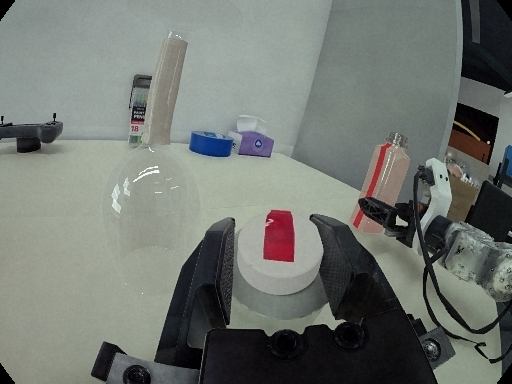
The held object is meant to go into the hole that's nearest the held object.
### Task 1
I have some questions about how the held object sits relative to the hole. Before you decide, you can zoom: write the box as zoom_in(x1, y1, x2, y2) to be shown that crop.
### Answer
zoom_in(190, 180, 340, 330)
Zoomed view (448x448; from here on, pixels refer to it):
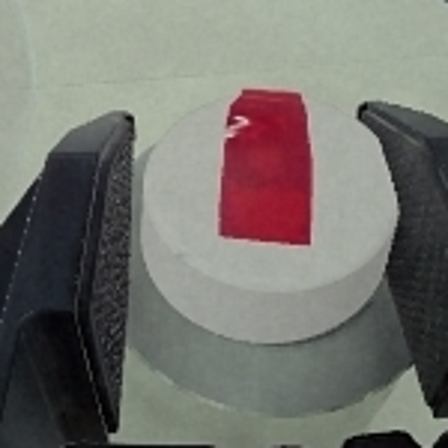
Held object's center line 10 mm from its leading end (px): [271, 194]
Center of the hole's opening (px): [277, 242]
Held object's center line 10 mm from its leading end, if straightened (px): [275, 196]
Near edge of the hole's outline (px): [251, 342]

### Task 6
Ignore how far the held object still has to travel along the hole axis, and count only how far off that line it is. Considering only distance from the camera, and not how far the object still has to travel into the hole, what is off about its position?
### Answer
It is too close to the camera
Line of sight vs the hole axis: 33.5°
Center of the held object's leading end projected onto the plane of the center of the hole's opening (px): [258, 265]
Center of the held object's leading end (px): [266, 232]
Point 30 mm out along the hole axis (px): [305, 131]
